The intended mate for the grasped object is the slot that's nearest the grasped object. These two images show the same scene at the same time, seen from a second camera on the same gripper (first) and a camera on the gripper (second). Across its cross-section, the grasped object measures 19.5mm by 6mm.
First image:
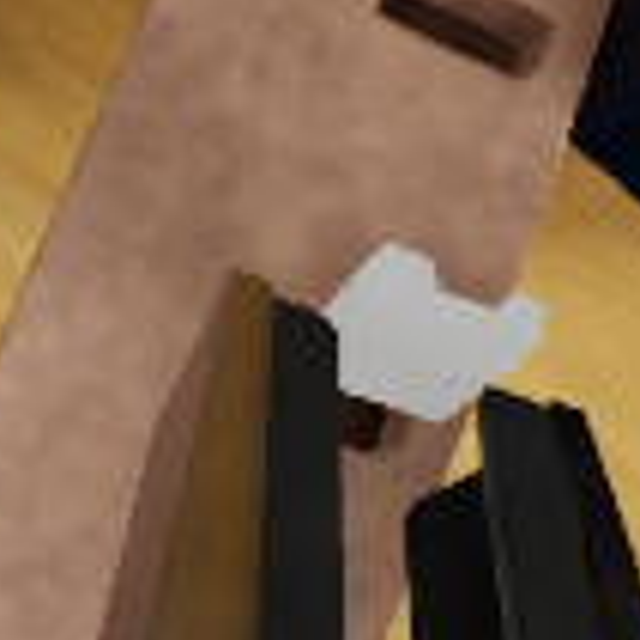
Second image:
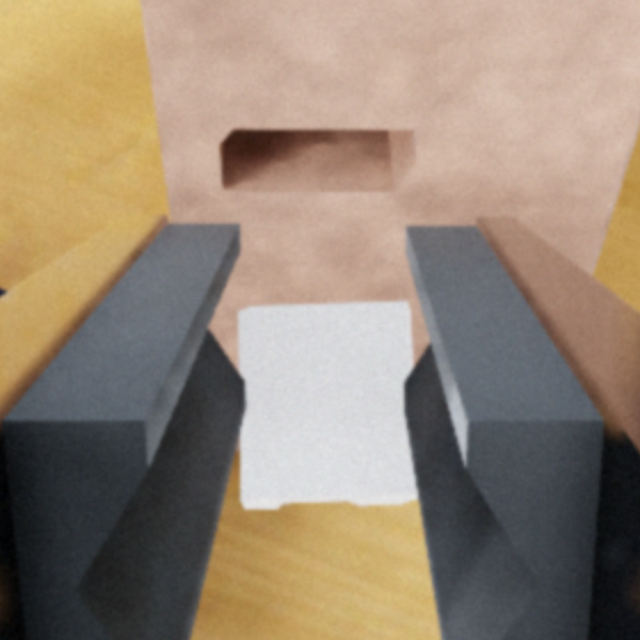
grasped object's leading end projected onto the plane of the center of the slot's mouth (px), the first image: [325, 389]

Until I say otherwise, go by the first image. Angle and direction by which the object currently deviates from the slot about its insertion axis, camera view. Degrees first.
4° counterclockwise

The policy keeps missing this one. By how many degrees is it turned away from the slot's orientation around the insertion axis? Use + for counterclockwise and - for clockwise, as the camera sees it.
4°
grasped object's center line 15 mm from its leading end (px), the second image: [329, 440]
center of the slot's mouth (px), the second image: [319, 161]
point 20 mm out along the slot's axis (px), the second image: [325, 289]
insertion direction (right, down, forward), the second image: [-0.08, -0.87, 0.49]
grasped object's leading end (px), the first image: [374, 374]

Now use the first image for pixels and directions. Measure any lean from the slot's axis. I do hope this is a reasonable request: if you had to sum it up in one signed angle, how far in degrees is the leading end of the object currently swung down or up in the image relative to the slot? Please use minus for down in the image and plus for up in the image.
-16°
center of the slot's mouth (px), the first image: [323, 389]
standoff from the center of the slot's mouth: 23.3 mm

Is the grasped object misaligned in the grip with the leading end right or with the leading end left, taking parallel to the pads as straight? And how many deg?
1° right

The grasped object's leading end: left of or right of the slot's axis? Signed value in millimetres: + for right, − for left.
0.2
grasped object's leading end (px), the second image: [325, 313]

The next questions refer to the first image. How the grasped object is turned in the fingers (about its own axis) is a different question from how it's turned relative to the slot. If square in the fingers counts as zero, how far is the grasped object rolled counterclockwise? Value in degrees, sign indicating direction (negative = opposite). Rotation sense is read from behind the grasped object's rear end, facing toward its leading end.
2
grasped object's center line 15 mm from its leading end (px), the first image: [427, 323]

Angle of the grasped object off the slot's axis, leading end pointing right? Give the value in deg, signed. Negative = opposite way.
-6

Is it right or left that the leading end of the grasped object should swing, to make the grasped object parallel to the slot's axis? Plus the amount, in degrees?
6° right
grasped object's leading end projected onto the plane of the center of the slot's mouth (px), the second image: [317, 162]
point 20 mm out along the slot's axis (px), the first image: [364, 378]
